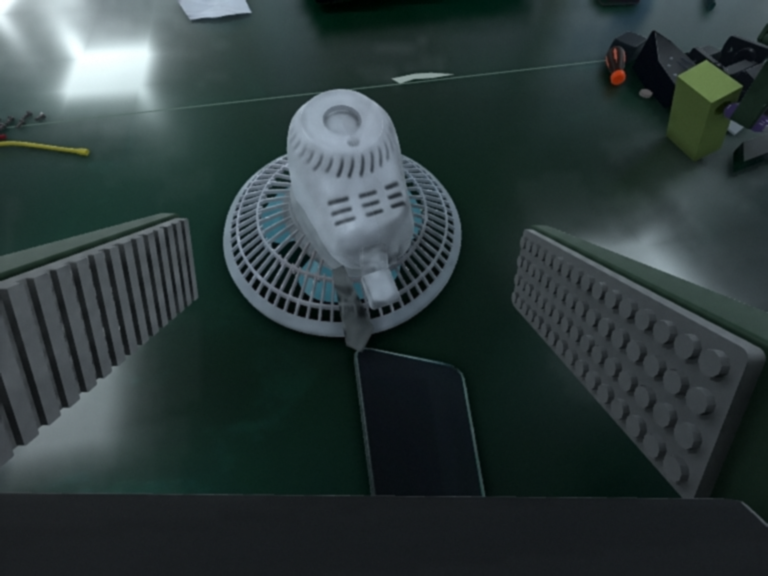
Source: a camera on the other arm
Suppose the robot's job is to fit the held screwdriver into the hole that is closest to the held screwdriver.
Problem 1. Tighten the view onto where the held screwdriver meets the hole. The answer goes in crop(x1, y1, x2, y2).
crop(668, 80, 768, 180)
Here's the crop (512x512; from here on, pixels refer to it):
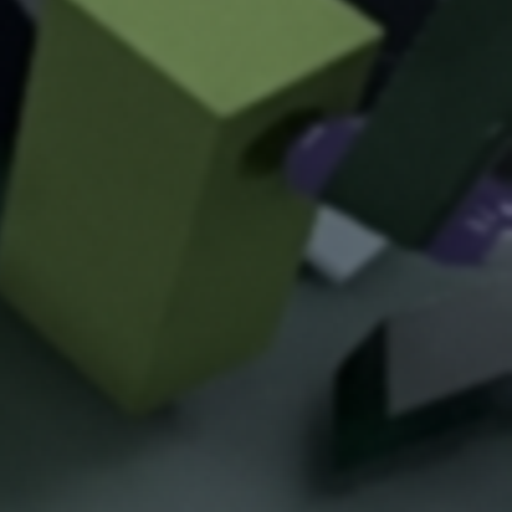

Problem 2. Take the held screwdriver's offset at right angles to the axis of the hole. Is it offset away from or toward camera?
Away

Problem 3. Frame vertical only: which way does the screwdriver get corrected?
Toward the bottom

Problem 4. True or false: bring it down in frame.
True

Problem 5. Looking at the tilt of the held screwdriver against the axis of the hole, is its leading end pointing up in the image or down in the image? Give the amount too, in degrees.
8° down

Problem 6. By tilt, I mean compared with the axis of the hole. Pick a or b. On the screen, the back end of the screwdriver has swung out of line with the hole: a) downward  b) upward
b

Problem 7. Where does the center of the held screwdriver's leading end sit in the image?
x=309, y=144

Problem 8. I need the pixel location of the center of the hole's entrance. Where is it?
x=278, y=144

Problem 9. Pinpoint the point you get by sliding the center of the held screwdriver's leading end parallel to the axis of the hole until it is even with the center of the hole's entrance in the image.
x=306, y=142
